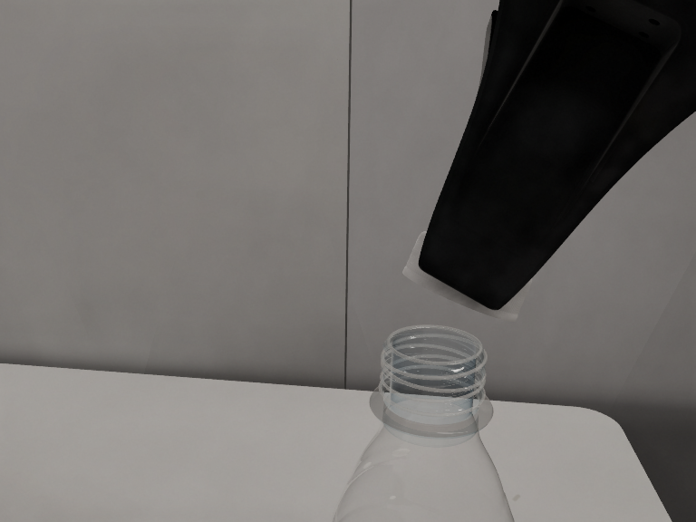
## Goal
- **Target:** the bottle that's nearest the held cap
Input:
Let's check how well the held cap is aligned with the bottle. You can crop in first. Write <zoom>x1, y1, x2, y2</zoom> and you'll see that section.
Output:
<zoom>360, 190, 620, 450</zoom>
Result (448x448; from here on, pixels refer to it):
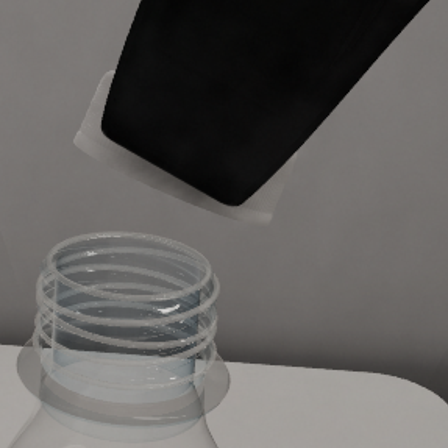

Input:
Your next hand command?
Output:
Tilt the held cap's tail end 19.5° to the left and 12.0° nearer to the camera, pivoting on its leading end. Shift the held cap 5.4 mm to the left and 5.8 mm nearer to the camera. Then slide it straight on.
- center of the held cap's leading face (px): (169, 181)
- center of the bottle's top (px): (128, 261)
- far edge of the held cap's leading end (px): (162, 167)
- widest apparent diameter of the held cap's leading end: 212 px
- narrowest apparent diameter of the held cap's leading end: 22 px
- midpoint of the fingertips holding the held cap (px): (165, 143)
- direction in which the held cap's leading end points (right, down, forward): [-0.38, 0.92, 0.12]
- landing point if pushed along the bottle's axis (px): (164, 249)
